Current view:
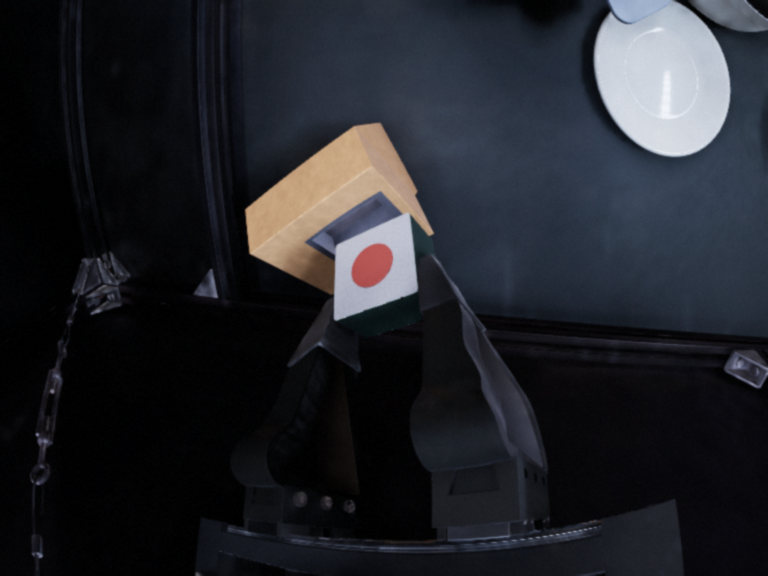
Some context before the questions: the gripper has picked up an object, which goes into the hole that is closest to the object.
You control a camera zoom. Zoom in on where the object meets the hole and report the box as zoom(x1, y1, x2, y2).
zoom(240, 100, 490, 350)
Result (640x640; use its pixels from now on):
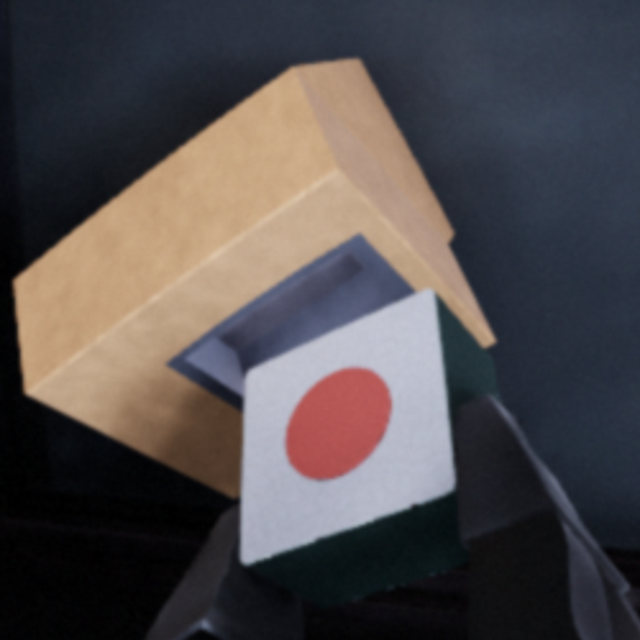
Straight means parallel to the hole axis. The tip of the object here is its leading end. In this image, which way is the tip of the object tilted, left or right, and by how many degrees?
Right, 14 degrees
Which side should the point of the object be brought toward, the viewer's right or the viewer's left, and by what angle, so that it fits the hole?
The viewer's left, 14°
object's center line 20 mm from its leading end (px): (375, 464)
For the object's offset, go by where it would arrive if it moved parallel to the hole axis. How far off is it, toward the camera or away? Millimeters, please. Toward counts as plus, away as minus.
+9 mm
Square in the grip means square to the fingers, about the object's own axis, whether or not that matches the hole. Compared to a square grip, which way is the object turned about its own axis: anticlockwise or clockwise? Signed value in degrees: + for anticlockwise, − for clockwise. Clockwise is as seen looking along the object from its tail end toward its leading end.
0
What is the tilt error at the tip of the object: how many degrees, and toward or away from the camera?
4° away from the camera
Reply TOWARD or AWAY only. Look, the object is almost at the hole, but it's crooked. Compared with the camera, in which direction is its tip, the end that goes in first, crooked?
AWAY
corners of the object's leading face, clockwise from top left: (244, 371), (433, 285), (492, 354), (314, 427)
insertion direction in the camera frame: [-0.29, -0.82, 0.48]
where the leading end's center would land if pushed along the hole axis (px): (336, 280)
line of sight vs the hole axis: 51 degrees
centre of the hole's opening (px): (295, 330)
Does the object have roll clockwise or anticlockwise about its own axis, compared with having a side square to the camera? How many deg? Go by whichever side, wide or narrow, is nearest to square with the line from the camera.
anticlockwise, 30 degrees
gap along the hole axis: 19 mm
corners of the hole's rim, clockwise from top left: (182, 357), (347, 246), (406, 305), (252, 402)
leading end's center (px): (368, 362)
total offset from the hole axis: 14 mm
